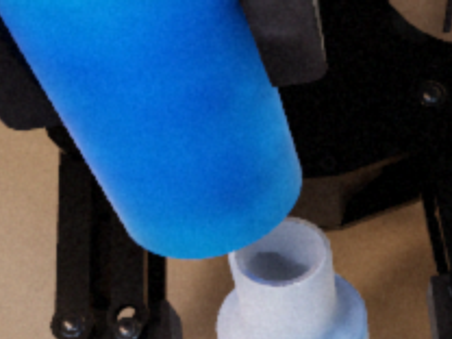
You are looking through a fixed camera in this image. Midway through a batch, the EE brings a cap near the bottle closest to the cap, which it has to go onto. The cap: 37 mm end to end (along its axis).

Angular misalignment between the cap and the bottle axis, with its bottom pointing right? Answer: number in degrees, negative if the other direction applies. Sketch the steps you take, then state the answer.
Bottom at (211, 190)
20 mm back along its center line: (156, 63)
If it were straight, that would be at (178, 62)
The difference has a component of 21.8 px left
At about 8.56 px/mm, that's 21.8 / 8.56 = 2.5 mm
Its top leans asin(2.5 / 20) = 7° that way, so its bottom points right
Answer: 7

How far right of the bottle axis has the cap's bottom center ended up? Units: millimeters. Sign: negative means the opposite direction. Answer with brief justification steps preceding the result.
Bottom at (211, 190), bottle at (280, 252)
Gap along the axis ≈ 13.8 mm
Pushed straight on, it lands at (229, 258)
Its miss has a component of 50.7 px left
Scale that way ≈ 6.46 px/mm
Offset = 50.7 / 6.46 = 7.8 mm
Answer: -7.8

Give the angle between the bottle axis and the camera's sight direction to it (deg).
44 degrees

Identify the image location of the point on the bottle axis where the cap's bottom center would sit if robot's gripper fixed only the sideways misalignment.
(267, 184)
